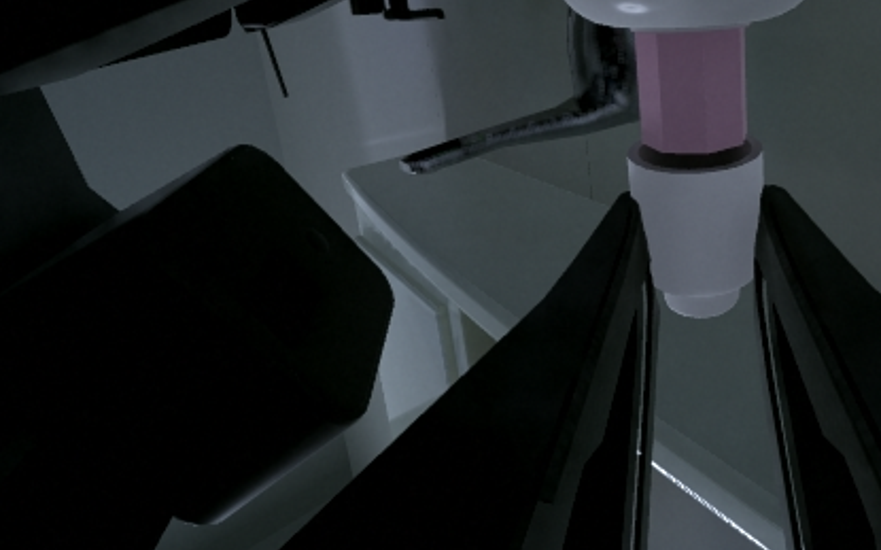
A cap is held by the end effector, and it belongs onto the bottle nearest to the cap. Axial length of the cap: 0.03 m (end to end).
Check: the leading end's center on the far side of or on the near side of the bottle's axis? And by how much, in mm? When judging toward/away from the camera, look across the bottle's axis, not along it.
0.0 mm
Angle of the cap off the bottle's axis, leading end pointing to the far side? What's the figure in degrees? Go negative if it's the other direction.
-2.3
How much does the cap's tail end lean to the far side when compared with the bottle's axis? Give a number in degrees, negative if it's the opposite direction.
2.3
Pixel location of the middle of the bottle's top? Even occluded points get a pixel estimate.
(695, 138)
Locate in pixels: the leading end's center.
(694, 148)
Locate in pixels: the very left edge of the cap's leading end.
(627, 151)
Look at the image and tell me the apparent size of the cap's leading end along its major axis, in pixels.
136 px
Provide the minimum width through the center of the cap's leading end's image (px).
45 px
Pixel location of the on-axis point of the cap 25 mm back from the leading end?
(700, 275)
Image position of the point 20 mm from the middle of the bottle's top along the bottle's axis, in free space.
(701, 244)
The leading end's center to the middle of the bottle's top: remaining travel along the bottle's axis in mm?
1.8 mm
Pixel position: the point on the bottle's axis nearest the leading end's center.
(696, 148)
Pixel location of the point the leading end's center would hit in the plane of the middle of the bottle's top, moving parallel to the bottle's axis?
(694, 138)
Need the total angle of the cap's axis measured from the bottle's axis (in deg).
2.3°
